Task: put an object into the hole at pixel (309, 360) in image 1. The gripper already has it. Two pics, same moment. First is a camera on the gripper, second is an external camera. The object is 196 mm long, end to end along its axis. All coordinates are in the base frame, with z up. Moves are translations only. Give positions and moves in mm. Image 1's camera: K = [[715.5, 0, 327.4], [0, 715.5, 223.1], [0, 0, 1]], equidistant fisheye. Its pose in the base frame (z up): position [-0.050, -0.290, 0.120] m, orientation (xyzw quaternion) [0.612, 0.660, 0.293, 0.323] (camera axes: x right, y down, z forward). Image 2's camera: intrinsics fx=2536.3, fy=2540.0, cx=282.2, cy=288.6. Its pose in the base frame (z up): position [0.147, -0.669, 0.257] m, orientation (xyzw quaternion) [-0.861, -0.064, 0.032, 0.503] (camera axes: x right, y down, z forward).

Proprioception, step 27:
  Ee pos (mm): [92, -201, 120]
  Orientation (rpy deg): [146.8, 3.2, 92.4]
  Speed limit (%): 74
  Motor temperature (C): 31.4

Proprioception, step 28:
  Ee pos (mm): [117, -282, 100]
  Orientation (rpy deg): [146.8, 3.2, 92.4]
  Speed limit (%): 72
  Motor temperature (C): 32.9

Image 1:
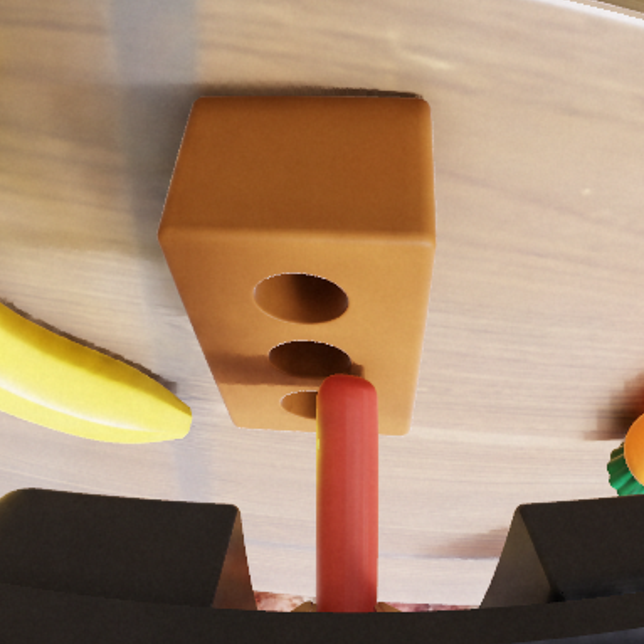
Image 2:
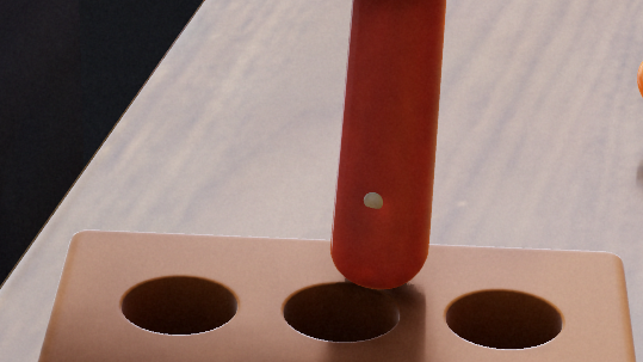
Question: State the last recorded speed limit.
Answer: 72%
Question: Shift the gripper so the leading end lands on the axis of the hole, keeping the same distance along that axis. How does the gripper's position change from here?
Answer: [-5, -10, 0]
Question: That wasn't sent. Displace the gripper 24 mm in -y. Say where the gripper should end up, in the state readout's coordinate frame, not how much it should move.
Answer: [117, -306, 100]
